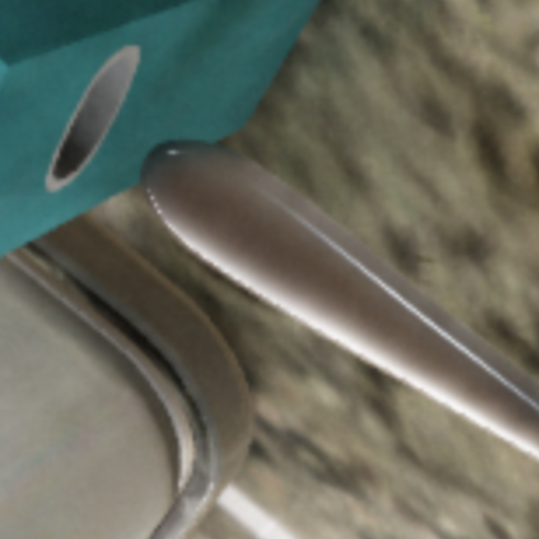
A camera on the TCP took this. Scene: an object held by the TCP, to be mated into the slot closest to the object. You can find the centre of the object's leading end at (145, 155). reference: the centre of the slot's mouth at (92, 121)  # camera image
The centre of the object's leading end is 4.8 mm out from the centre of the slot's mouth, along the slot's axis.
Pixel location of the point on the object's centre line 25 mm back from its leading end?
(313, 269)

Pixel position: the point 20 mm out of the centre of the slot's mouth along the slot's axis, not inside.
(222, 235)

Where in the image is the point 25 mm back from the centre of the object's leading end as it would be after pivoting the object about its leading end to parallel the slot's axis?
(296, 287)

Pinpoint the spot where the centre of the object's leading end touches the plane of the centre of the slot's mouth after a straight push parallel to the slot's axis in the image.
(116, 129)

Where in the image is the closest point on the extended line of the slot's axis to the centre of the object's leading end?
(123, 148)

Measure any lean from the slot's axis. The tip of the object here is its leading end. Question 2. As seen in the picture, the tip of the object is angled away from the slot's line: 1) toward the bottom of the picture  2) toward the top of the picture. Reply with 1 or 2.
1

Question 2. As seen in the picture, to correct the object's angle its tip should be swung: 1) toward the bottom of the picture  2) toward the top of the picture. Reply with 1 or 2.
2

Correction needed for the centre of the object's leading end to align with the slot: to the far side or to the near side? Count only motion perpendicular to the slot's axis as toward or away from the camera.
near side

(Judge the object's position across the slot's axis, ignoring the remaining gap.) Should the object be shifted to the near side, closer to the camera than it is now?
Yes

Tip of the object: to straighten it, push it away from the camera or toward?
Away

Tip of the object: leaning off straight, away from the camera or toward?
Toward
